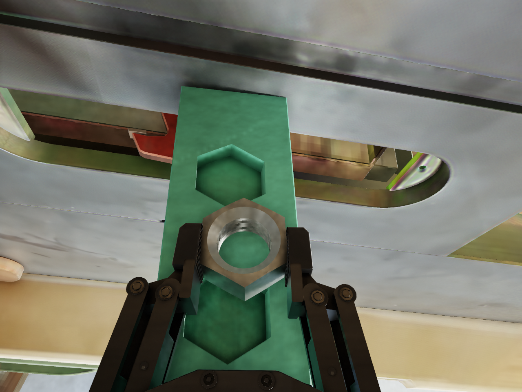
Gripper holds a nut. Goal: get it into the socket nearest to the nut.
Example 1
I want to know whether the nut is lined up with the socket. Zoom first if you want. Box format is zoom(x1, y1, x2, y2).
zoom(70, 72, 390, 392)
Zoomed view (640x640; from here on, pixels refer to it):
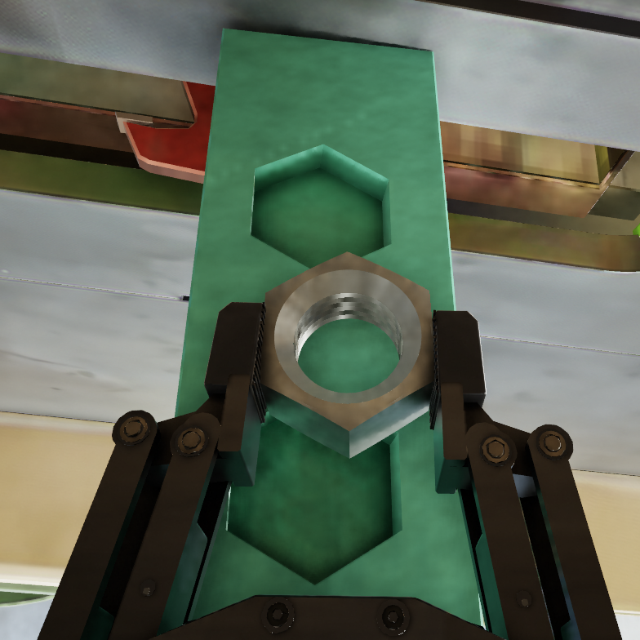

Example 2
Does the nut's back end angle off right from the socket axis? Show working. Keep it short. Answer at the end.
Leading end at (348, 371)
10 mm back along its center line: (348, 352)
If it were straight, that would be at (355, 353)
The difference has a component of 6.9 px left
At about 4.9 px/mm, that's 6.9 / 4.9 = 1.4 mm
Its back end leans asin(1.4 / 10) = 8° that way, so its leading end points right
=> no

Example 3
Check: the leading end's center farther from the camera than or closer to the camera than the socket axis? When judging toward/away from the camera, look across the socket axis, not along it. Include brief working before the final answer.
Leading end at (348, 371), socket at (316, 478)
Gap along the axis ≈ 17.6 mm
Pushed straight in, it lands at (339, 397)
Its miss has a component of 83.7 px farther from the camera
Scale that way ≈ 4.33 px/mm
Offset = 83.7 / 4.33 = 19.3 mm
=> farther

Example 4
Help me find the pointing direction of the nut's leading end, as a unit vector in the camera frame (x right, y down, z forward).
[-0.03, 0.53, 0.84]

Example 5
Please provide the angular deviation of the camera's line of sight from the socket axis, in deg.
13

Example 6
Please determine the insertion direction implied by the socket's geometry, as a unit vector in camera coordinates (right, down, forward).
[-0.17, 0.50, 0.85]
